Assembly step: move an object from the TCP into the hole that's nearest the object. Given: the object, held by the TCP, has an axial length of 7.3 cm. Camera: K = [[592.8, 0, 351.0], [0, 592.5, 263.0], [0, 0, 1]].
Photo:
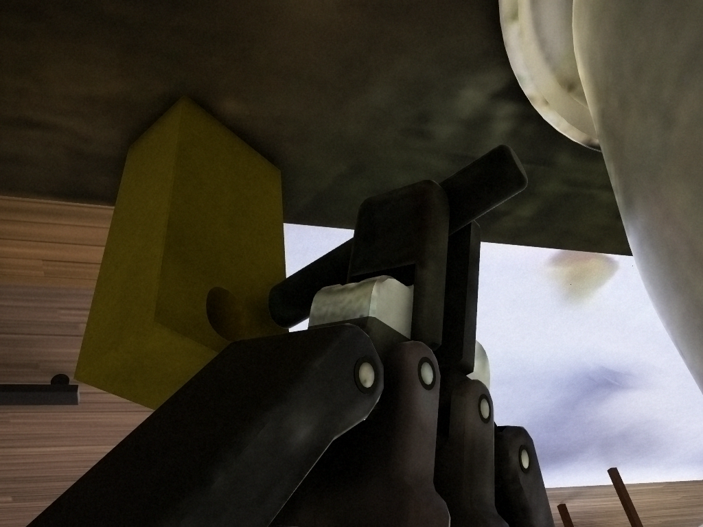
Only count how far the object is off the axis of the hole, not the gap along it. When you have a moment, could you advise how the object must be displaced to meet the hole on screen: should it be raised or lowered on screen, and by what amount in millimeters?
Raised, 6.5 mm
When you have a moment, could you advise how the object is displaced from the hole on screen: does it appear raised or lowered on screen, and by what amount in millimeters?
Lowered, 6.5 mm
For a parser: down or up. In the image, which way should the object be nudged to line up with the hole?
up
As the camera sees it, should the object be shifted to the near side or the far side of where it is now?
the near side
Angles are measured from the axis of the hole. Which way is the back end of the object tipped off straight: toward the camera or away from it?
The back end is tipped toward the camera.
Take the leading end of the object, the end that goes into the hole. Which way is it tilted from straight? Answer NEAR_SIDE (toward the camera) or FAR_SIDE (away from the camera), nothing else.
FAR_SIDE
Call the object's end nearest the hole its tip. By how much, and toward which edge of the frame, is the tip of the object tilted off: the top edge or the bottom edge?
1.8° toward the top edge
